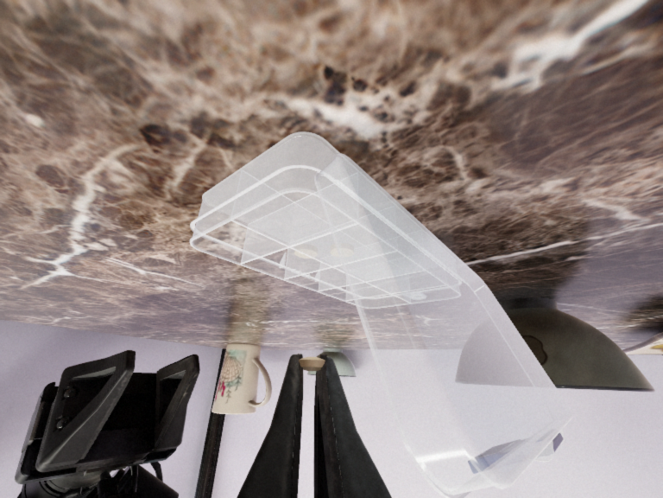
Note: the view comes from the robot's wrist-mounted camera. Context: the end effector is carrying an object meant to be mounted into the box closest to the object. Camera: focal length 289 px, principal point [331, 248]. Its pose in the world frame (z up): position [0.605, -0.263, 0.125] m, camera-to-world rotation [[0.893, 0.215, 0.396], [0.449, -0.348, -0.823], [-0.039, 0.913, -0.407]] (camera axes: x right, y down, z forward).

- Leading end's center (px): [312, 356]
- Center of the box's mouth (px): [324, 280]
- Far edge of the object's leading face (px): [312, 357]
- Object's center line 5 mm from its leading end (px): [311, 369]
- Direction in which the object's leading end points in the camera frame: [0.02, -0.92, 0.40]
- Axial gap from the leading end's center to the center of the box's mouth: 35.1 mm
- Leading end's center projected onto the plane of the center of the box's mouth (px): [316, 278]
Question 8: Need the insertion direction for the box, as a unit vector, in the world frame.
[0.00, 0.00, -1.00]
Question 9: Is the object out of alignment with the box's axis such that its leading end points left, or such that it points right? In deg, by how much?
Left, 1 degree
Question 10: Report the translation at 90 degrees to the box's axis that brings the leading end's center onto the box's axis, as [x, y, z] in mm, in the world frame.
[4.4, -0.7, 0.0]
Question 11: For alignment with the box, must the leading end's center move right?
Yes
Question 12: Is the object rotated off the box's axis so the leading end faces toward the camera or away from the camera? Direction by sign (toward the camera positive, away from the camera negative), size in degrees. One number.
0
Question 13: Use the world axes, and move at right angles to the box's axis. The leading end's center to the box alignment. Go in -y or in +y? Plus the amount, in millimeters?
-y, 0.7 mm
